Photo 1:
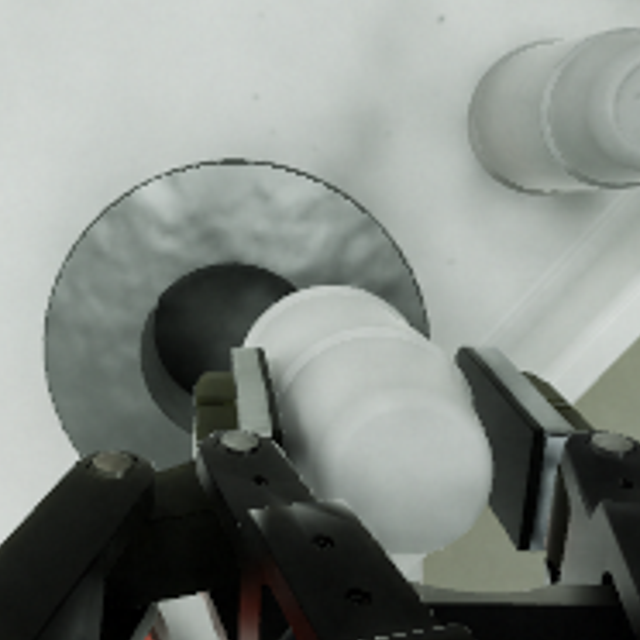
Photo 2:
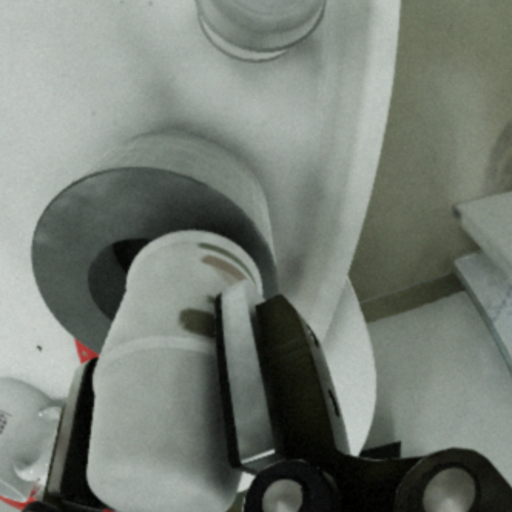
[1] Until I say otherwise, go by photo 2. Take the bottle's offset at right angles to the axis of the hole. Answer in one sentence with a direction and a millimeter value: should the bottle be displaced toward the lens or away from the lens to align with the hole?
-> It should be displaced 16.9 mm away from the lens.

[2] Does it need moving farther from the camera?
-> Yes.

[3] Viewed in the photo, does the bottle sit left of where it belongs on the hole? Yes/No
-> No

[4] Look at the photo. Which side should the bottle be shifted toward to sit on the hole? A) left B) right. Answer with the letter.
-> A

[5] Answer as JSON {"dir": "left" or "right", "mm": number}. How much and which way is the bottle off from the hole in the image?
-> {"dir": "right", "mm": 15.7}

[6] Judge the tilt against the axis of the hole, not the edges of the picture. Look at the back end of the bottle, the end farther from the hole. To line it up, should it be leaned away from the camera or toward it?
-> Away
